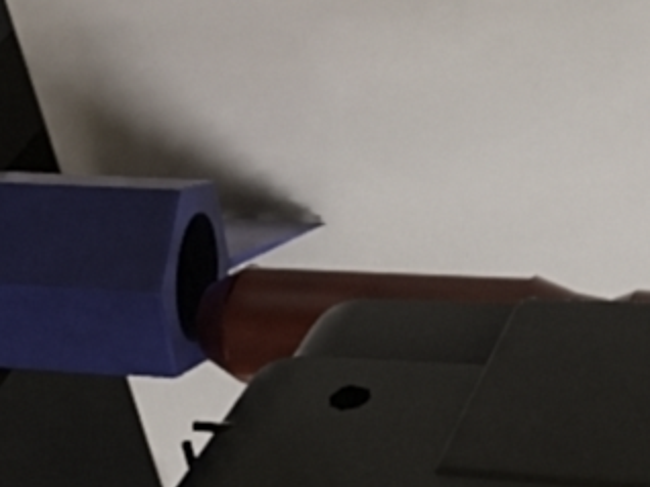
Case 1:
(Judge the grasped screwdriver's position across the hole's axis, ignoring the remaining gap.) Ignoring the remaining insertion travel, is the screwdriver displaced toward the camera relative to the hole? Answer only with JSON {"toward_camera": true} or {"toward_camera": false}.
{"toward_camera": false}
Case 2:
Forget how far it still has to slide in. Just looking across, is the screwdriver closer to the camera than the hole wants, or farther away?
farther away
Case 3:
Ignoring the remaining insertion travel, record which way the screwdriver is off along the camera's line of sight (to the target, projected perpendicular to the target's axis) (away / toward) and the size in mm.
Away, 2.6 mm
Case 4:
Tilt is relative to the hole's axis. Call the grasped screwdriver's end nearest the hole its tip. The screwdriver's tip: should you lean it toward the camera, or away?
toward
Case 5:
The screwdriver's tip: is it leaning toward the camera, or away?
away
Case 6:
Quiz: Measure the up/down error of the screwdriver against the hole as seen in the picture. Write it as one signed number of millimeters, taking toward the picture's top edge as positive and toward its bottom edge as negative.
-5.5 mm
